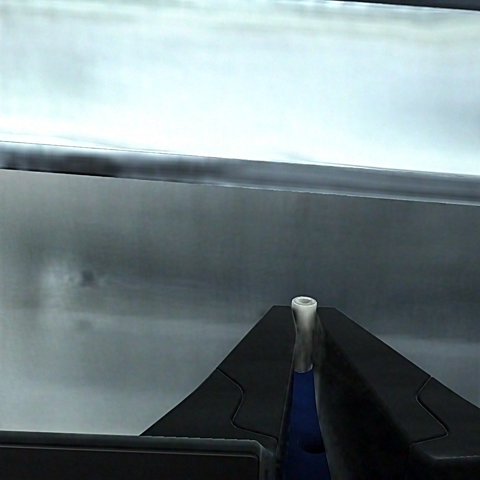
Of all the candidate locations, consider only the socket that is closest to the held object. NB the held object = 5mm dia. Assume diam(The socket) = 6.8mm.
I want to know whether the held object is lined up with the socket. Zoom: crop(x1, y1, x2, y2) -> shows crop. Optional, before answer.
crop(190, 270, 400, 480)
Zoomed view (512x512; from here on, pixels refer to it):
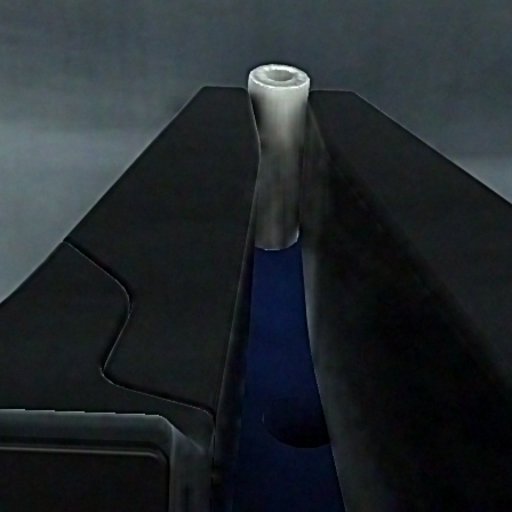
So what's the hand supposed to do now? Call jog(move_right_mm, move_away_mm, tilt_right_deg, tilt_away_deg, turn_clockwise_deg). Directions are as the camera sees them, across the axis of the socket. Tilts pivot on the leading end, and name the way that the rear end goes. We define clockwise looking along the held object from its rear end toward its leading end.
jog(3.8, -2.4, 0, 1, 0)
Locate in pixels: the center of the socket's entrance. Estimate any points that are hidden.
(301, 421)
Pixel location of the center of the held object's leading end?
(269, 235)
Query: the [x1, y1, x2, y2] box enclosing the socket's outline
[261, 396, 340, 447]
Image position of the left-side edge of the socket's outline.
(261, 416)
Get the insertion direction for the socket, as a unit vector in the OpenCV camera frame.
[-0.02, 0.95, 0.30]
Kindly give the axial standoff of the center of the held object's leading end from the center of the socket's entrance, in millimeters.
16.6 mm
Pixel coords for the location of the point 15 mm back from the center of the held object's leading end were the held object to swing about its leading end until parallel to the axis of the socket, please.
(278, 74)
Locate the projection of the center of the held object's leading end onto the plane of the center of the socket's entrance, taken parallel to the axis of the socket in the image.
(259, 398)
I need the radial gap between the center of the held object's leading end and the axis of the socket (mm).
4.5 mm
